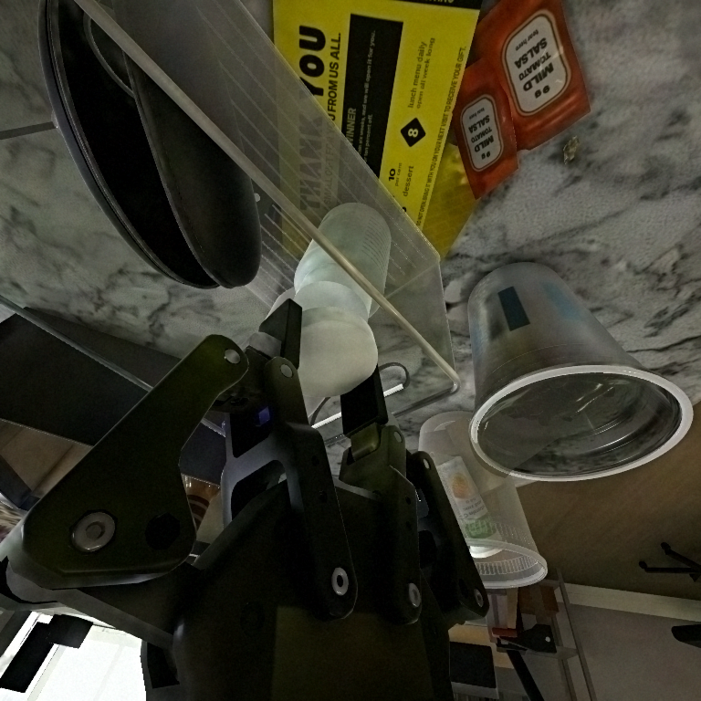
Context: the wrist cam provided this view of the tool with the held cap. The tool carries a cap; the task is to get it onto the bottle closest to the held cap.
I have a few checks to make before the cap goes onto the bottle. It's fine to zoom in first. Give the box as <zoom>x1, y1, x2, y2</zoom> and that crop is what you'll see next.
<zoom>230, 260, 400, 430</zoom>
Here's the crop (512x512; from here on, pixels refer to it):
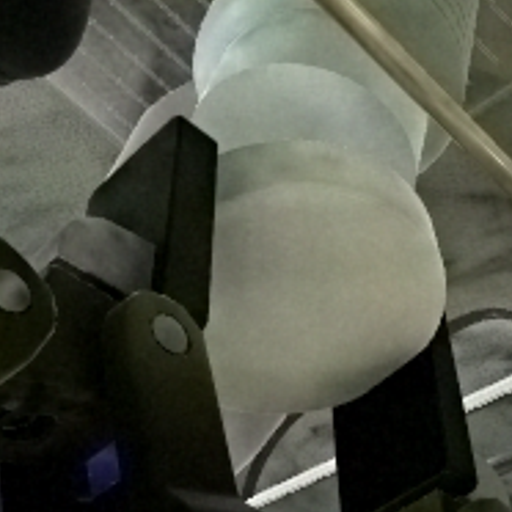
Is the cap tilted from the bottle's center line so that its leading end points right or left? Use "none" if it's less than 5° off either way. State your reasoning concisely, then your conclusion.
Leading end at [285, 264]
10 mm back along its center line: [290, 309]
If it were straight, that would be at [272, 309]
The difference has a component of 17.4 px right
At about 6.82 px/mm, that's 17.4 / 6.82 = 2.6 mm
Its tail end leans asin(2.6 / 10) = 15° that way, so its leading end points left
Answer: Left
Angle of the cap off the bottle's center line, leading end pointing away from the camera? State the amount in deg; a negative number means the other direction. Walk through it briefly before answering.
Leading end at [285, 264]
10 mm back along its center line: [290, 309]
If it were straight, that would be at [272, 309]
The difference has a component of 3.7 px toward the camera
At about 4.73 px/mm, that's 3.7 / 4.73 = 0.8 mm
Its tail end leans asin(0.8 / 10) = 5° that way, so its leading end points away from the camera
Answer: 5
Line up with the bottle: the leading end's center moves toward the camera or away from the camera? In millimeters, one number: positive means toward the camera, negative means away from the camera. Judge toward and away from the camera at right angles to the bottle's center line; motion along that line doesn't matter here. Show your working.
Leading end at [285, 264], bottle at [299, 166]
Gap along the axis ≈ 25.9 mm
Pushed straight on, it lands at [314, 165]
Its miss has a component of 5.3 px toward the camera
Scale that way ≈ 4.56 px/mm
Offset = 5.3 / 4.56 = 1.2 mm
Answer: -1.2
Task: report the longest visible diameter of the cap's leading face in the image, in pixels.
304
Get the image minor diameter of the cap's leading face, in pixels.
227
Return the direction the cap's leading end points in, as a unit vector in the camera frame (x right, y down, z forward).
[-0.13, -0.66, 0.74]
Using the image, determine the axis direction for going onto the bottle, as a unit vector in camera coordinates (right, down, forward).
[0.14, -0.67, 0.73]
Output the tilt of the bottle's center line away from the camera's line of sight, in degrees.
38
